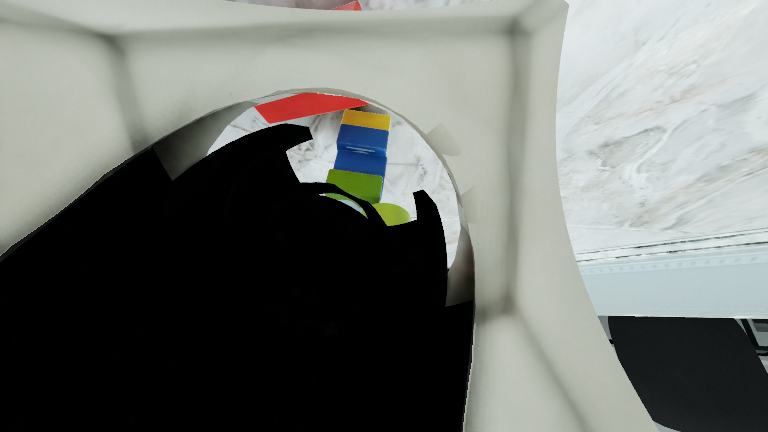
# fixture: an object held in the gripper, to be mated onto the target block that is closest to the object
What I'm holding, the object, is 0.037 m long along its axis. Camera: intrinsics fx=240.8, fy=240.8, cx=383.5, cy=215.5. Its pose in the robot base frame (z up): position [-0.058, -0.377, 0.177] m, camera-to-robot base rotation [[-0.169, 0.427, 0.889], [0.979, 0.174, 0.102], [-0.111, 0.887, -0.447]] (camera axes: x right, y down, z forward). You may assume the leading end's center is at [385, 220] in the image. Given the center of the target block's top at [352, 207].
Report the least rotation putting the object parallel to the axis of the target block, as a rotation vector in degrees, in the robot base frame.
[2, 15, 0]
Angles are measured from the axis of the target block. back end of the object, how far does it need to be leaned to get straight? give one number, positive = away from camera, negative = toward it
+15°
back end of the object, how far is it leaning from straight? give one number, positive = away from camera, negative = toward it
-15°
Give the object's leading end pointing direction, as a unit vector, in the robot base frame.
[0.25, -0.04, -0.97]
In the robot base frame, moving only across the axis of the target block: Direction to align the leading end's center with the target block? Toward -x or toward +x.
+x
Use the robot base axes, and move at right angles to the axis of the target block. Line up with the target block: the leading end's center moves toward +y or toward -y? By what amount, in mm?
-y, 18.3 mm
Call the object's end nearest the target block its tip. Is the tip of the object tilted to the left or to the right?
The tip is tilted to the left.
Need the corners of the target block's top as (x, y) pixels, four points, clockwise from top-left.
[322, 190], [379, 197], [376, 222], [330, 215]
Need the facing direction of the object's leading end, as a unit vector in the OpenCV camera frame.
[0.03, -0.76, 0.65]
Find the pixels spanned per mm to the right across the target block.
1.8
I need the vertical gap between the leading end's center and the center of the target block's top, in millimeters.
5.4 mm
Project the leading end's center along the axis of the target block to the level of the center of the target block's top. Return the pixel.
[386, 211]
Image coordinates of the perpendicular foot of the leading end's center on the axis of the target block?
[350, 216]
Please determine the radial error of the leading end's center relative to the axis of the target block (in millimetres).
18.6 mm
